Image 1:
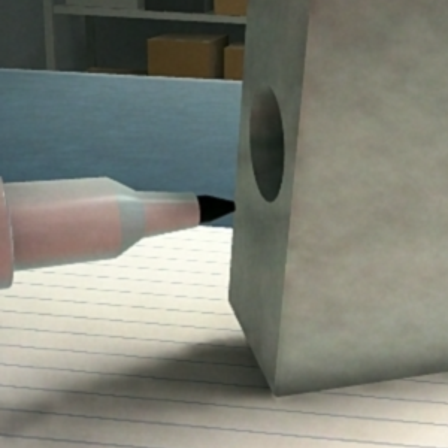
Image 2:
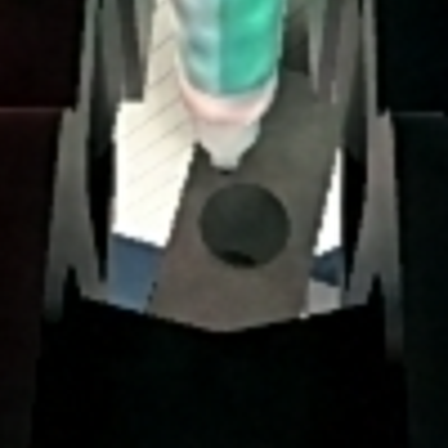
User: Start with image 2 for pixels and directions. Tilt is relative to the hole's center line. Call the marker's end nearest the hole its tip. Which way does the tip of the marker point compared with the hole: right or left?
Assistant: Right
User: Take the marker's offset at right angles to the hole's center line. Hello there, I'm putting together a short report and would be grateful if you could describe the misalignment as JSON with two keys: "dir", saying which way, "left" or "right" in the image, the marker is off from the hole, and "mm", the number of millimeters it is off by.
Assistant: {"dir": "left", "mm": 6}
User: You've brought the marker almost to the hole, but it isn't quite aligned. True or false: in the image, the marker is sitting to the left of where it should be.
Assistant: True
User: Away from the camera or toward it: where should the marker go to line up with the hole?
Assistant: Toward it
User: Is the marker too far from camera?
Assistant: Yes
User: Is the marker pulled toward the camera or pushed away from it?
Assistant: pushed
